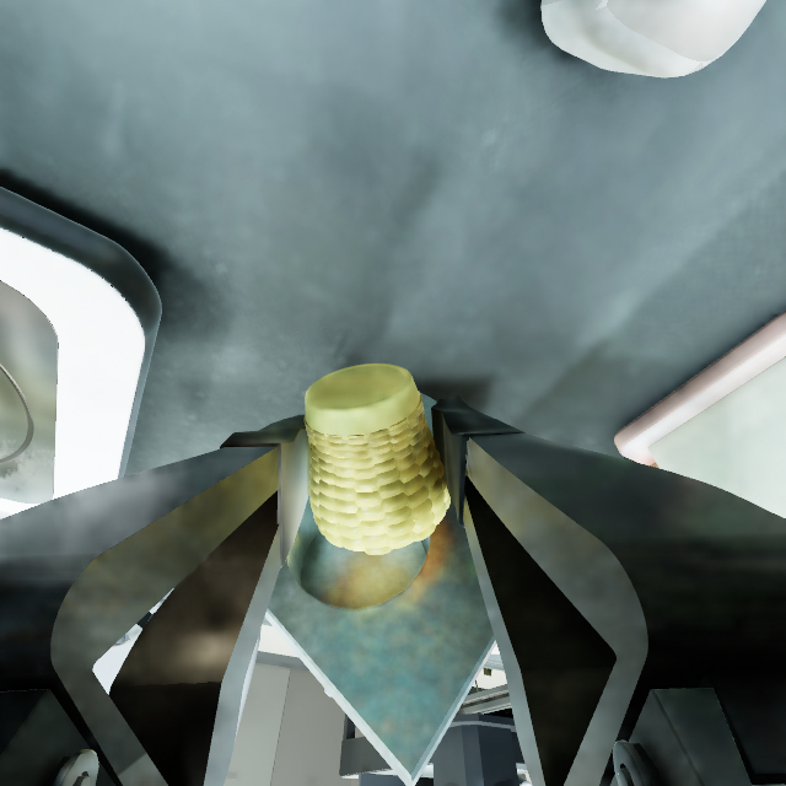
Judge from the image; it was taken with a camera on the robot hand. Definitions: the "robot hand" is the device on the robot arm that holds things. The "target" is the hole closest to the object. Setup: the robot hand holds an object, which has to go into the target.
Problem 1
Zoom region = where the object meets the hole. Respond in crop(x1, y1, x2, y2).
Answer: crop(190, 330, 550, 690)
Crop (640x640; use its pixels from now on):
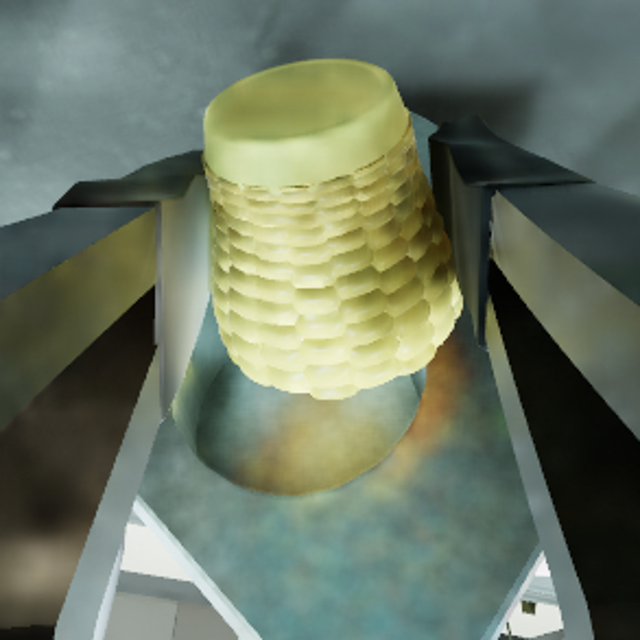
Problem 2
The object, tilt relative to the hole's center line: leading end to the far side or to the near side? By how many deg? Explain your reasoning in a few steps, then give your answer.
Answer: If it were straight, the object would be seen about 32° from end-on
It's seen about 49° from end-on
Its back end leans 49 - 32 = 17° to the far side, so its leading end points to the near side
So: 17° to the near side
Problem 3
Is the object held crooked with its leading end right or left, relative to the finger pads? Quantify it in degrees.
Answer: 7° right
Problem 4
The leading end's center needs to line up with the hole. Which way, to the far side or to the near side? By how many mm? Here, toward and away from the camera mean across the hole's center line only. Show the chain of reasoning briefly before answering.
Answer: Leading end at [342, 305], hole at [298, 357]
Gap along the axis ≈ 6.1 mm
Pushed straight in, it lands at [344, 325]
Its miss has a component of 25.0 px to the far side
Scale that way ≈ 5.61 px/mm
Offset = 25.0 / 5.61 = 4.5 mm
So: 4.5 mm to the near side
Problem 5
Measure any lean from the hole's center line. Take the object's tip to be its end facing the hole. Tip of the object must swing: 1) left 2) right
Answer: 1
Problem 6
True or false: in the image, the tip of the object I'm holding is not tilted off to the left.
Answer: True
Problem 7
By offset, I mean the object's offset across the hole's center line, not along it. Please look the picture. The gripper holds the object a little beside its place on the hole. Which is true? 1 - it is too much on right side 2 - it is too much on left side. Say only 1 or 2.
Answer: 1
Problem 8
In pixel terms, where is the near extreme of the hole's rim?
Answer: [311, 494]
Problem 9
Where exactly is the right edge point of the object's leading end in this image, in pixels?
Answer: [459, 280]
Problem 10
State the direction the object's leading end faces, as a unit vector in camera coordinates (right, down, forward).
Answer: [0.15, 0.89, 0.44]
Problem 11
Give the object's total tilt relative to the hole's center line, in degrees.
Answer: 17
